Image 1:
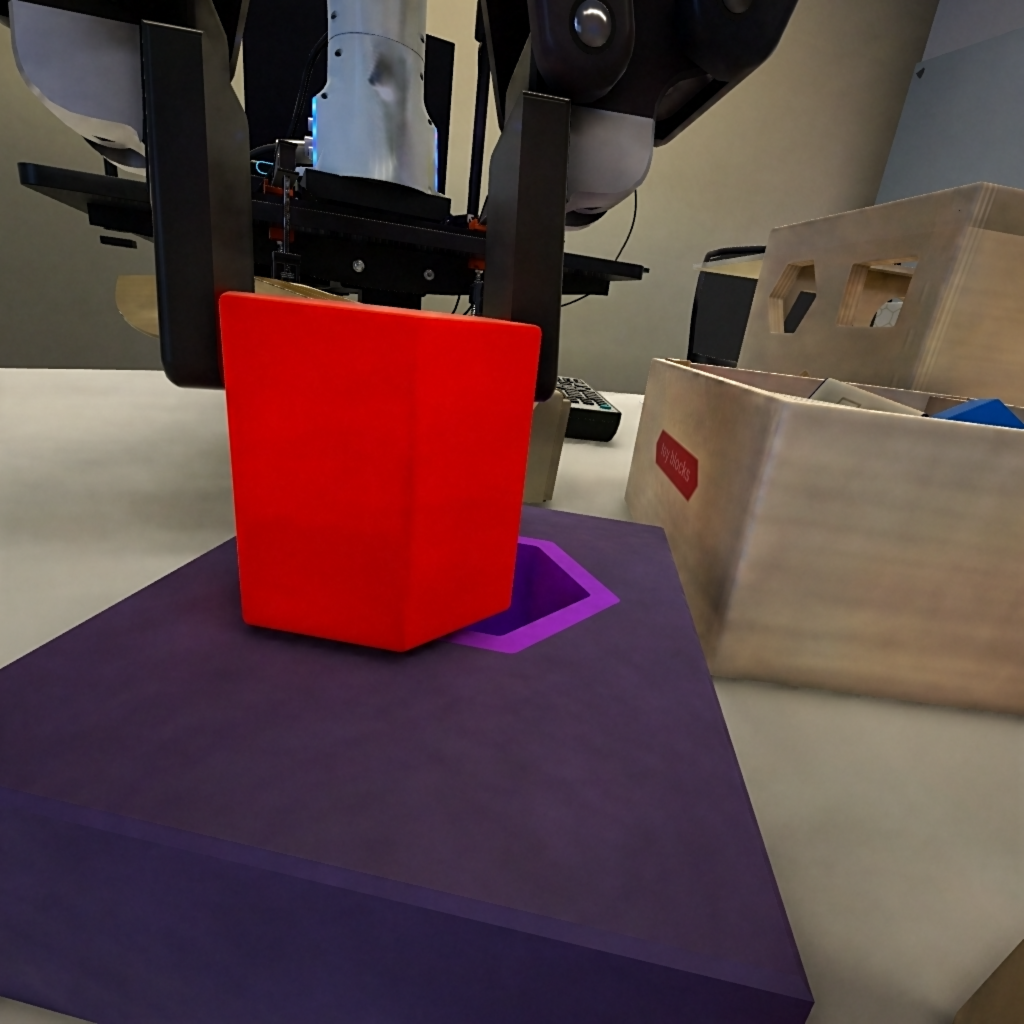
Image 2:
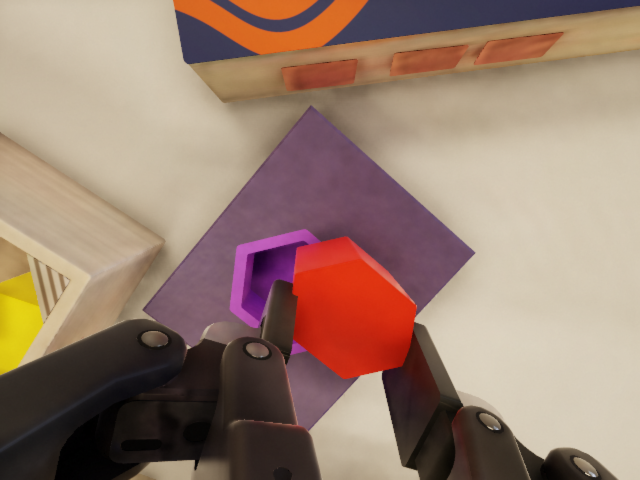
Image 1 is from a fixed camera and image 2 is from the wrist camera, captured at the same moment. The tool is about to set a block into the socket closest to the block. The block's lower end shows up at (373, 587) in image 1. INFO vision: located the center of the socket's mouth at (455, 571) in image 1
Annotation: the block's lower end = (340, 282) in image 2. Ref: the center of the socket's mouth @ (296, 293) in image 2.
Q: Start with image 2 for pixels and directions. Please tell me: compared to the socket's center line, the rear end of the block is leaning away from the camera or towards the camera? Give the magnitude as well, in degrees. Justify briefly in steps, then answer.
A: Leading end at (340, 282)
30 mm back along its center line: (348, 309)
If it were straight, that would be at (346, 310)
The difference has a component of 0.4 px towards the camera
At about 3.15 px/mm, that's 0.4 / 3.15 = 0.1 mm
Its rear end leans asin(0.1 / 30) = 0° that way
So: 0 degrees
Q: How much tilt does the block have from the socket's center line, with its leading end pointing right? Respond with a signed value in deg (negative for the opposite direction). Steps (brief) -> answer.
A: Leading end at (340, 282)
30 mm back along its center line: (348, 309)
If it were straight, that would be at (346, 310)
The difference has a component of 1.9 px right
At about 3.3 px/mm, that's 1.9 / 3.3 = 0.6 mm
Its rear end leans asin(0.6 / 30) = 1° that way, so its leading end points left
So: -1
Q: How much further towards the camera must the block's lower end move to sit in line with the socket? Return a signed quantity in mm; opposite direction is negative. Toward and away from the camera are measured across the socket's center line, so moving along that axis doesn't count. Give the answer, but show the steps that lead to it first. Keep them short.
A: Image 2: leading end at (340, 282), socket at (296, 293)
Image 1: leading end at (373, 587), socket at (455, 571)
Let g be the gap along the axis, d the offset away from image 2's camera, and s the offset to the right in image 2
s ≈ 16.8 mm
In image 2 it looks -6.0 mm out along the axis: 0.3 g + 0.94 d - 0.17 s = -6.0
In image 1 it looks -3.3 mm out along the axis: 0.9 g + 0.37 d - 0.23 s = -3.3
Solving: g = 2.3 mm, d = -4.1 mm
So: -4.1
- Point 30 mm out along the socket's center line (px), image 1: (470, 399)
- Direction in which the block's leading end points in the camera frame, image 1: [-0.10, 0.93, 0.34]
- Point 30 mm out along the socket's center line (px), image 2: (292, 323)
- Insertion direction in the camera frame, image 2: [-0.02, -0.17, 0.98]
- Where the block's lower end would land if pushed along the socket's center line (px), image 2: (339, 281)
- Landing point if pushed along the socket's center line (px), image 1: (372, 601)
